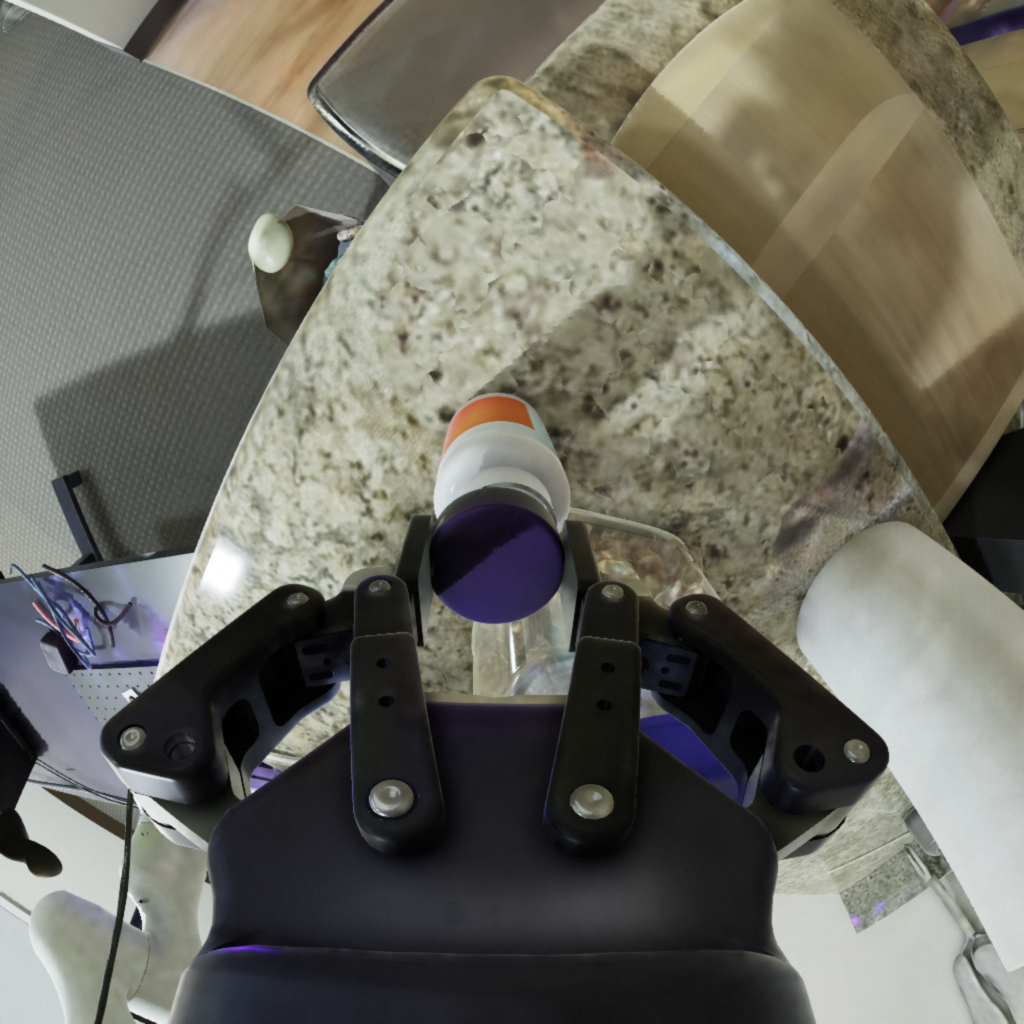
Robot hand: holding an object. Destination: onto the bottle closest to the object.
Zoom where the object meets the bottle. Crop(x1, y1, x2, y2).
crop(360, 380, 610, 630)
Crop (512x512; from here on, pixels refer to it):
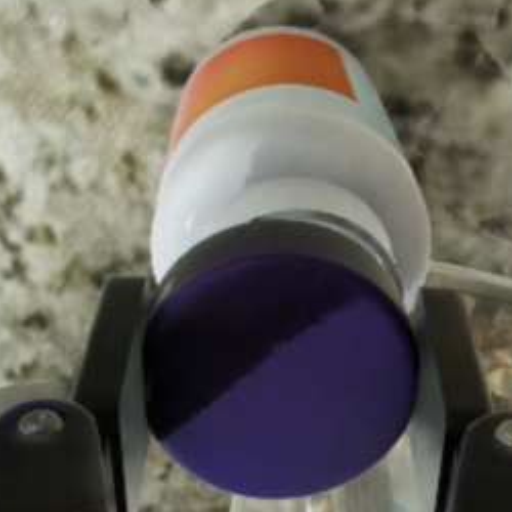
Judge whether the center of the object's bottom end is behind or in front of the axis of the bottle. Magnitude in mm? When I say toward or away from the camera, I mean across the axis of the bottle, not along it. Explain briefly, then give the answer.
Leading end at [276, 340], bottle at [297, 309]
Gap along the axis ≈ 9.3 mm
Pushed straight on, it lands at [274, 312]
Its miss has a component of 1.5 px away from the viewer
Scale that way ≈ 5.61 px/mm
Offset = 1.5 / 5.61 = 0.3 mm
Final answer: Behind, 0.3 mm
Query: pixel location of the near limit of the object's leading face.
[266, 217]
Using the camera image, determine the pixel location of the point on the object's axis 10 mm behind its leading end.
[278, 373]
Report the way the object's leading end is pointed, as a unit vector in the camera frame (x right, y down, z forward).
[-0.07, -0.42, 0.91]
